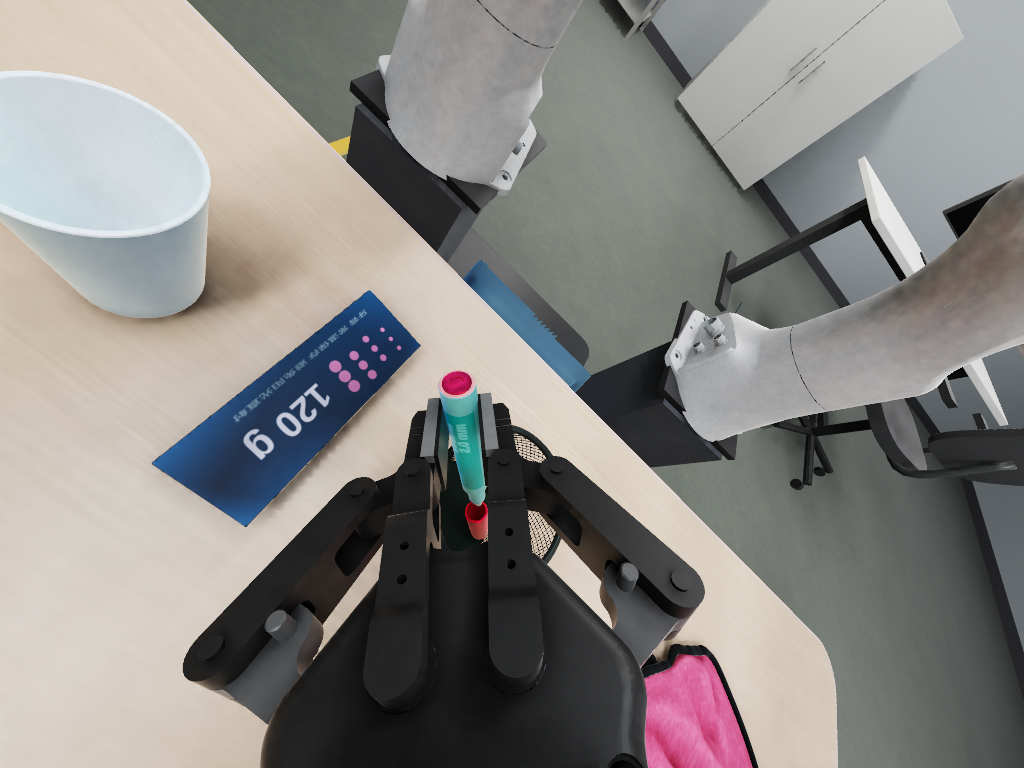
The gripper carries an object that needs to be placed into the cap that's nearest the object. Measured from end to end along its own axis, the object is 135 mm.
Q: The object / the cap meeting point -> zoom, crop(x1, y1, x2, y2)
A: crop(410, 450, 510, 550)
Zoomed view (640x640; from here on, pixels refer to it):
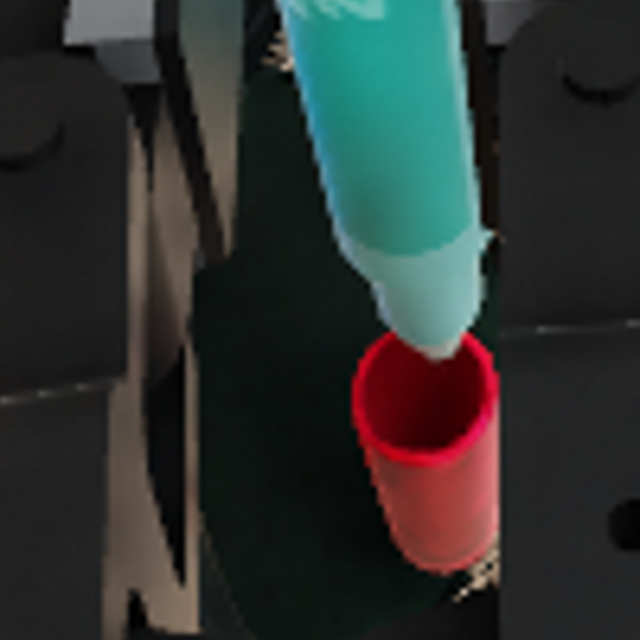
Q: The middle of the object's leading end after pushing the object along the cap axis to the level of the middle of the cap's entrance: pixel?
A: (443,370)
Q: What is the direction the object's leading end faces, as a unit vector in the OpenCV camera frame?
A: [0.00, 0.64, 0.77]
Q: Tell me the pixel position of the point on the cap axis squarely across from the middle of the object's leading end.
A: (420,367)
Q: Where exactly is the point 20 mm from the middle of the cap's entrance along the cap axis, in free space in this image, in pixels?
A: (412,320)
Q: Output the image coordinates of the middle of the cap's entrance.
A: (423,390)
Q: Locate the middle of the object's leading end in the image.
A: (440,347)
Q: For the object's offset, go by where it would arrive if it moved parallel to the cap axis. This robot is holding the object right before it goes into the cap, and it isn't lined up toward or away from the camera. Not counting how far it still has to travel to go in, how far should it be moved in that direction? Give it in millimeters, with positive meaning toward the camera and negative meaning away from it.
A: +1.7 mm
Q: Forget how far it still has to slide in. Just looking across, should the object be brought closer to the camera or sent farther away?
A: closer
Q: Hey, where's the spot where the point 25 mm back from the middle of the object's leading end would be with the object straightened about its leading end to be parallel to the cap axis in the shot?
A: (425,254)
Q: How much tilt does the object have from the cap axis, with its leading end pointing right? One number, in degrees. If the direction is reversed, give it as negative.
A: +1
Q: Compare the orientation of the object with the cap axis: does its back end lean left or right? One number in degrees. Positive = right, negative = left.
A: -1
